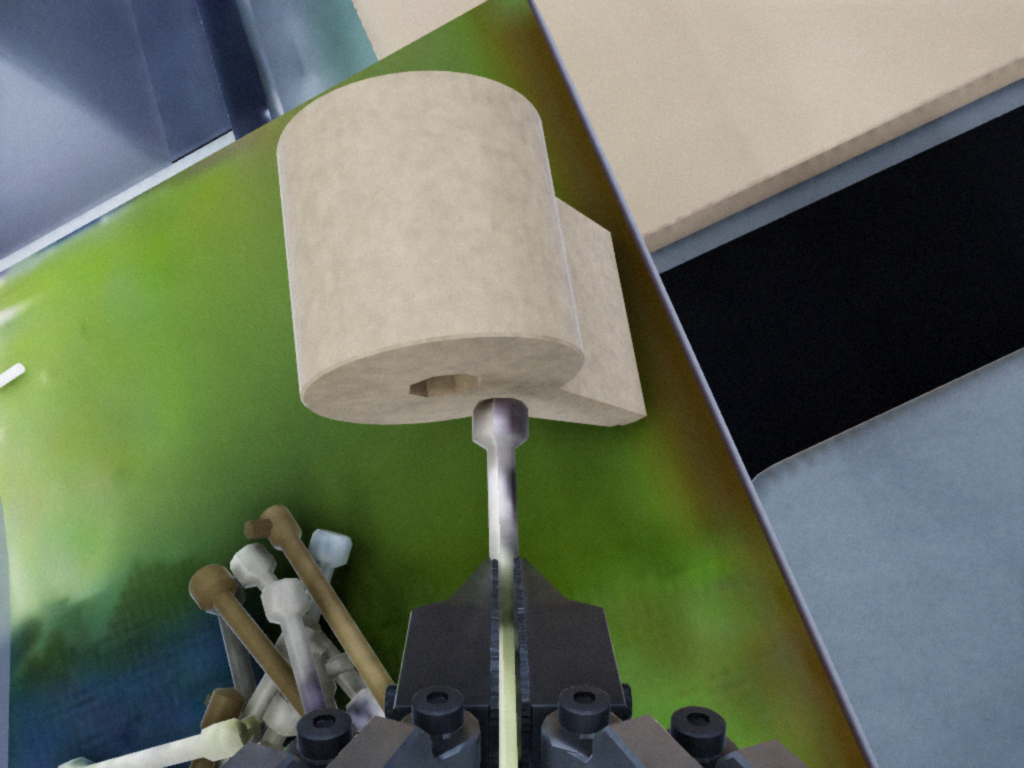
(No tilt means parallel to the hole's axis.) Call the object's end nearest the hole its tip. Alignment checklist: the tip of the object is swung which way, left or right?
right

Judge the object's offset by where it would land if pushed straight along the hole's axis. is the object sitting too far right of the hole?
yes

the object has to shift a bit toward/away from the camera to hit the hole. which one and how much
away, 1.9 mm
